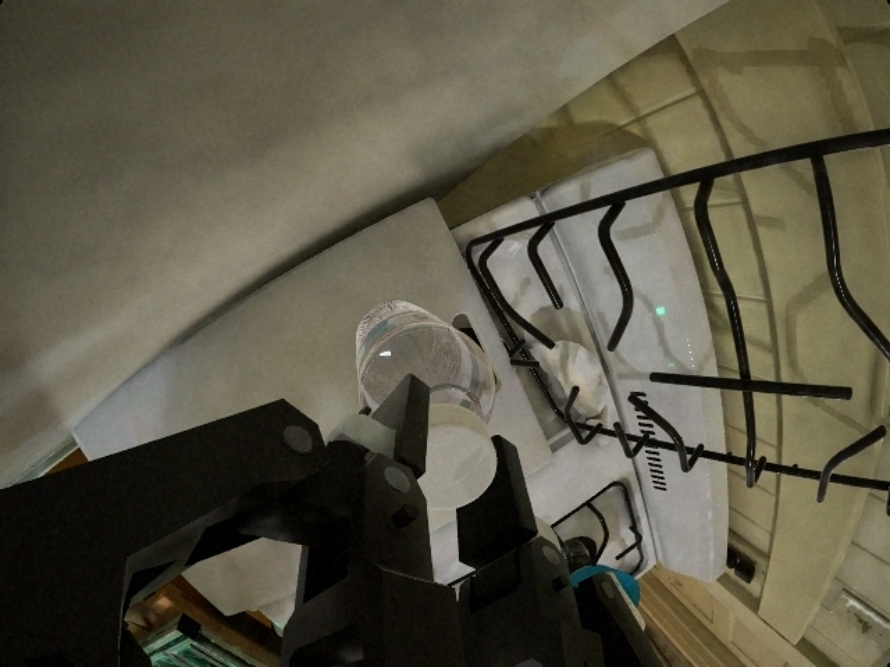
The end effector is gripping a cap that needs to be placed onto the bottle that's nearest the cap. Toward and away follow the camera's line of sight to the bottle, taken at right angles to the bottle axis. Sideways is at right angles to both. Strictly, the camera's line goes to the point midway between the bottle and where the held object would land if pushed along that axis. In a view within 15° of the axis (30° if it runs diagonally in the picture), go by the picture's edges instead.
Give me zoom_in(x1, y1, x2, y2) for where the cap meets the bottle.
zoom_in(310, 350, 510, 550)
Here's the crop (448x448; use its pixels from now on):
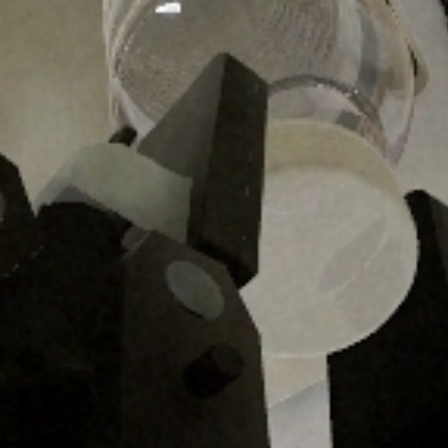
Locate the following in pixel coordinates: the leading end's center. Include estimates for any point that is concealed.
[291, 219]
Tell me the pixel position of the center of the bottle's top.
[303, 159]
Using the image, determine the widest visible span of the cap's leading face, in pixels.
222 px
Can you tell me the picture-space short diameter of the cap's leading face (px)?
192 px
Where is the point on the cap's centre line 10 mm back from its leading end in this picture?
[301, 258]
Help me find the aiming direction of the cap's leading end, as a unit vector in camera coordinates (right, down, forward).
[-0.12, -0.19, 0.97]
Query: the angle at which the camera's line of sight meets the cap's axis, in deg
29 degrees
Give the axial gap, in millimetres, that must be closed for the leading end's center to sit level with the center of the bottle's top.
30.8 mm
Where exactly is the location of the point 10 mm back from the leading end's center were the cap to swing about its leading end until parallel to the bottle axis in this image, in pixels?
[310, 255]
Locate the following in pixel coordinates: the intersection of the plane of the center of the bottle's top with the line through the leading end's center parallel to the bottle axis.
[249, 137]
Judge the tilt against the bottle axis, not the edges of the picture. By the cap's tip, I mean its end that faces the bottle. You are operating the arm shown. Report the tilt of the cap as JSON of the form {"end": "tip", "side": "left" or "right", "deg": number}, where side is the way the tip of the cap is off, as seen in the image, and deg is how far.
{"end": "tip", "side": "right", "deg": 6}
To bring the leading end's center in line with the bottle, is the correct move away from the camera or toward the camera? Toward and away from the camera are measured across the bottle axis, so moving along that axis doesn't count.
Away
